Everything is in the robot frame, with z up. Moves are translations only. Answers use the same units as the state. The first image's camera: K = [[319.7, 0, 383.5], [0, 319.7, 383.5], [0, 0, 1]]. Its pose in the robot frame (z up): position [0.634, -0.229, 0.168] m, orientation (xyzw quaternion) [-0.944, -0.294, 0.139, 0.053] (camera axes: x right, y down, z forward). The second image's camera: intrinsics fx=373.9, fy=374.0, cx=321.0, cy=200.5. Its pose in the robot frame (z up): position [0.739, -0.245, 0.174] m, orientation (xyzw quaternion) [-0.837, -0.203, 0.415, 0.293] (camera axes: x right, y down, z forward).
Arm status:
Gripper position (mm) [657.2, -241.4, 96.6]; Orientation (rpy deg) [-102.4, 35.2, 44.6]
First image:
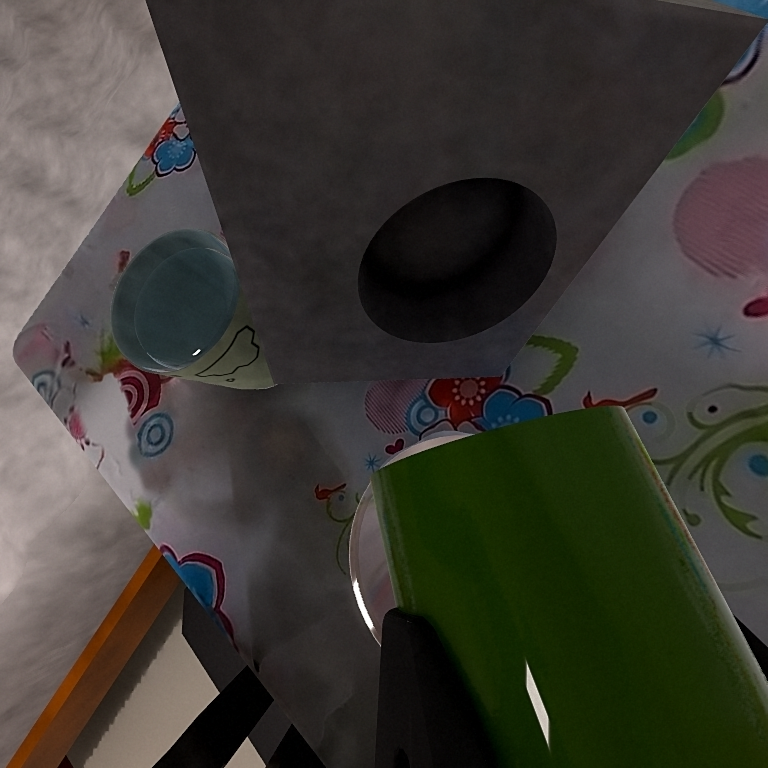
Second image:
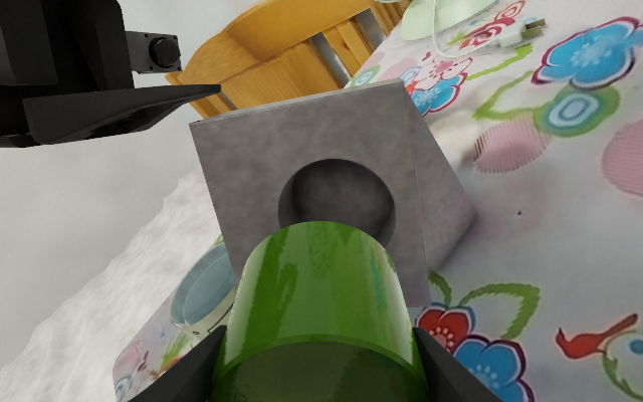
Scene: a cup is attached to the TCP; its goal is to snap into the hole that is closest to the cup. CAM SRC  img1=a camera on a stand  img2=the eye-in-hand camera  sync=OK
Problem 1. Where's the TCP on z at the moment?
96.6 mm

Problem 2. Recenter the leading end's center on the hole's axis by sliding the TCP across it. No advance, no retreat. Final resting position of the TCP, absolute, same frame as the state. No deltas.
[658.3, -237.2, 102.6]

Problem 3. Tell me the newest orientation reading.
[-102.4, 35.2, 44.6]
